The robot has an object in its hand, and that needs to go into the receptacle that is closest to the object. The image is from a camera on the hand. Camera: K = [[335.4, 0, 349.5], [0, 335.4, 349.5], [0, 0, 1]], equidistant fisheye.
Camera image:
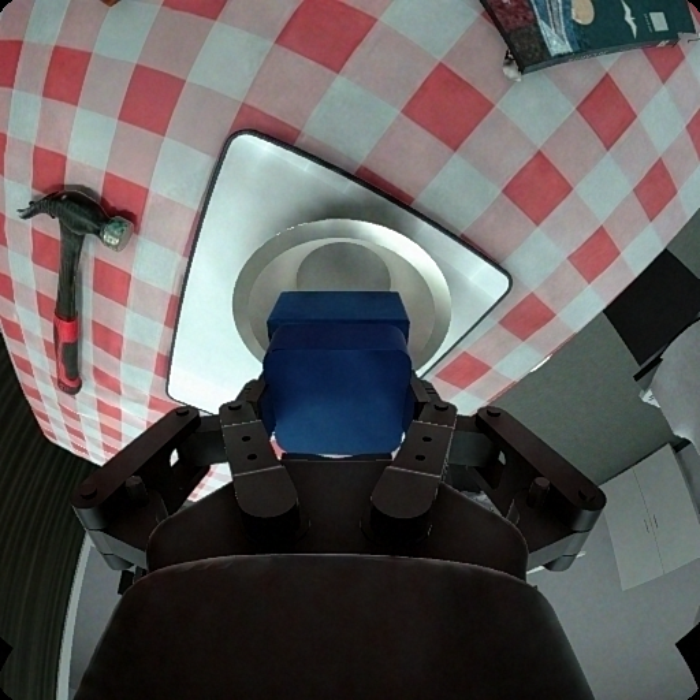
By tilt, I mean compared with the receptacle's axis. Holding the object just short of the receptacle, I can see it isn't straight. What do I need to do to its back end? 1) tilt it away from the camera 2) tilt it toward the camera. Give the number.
1
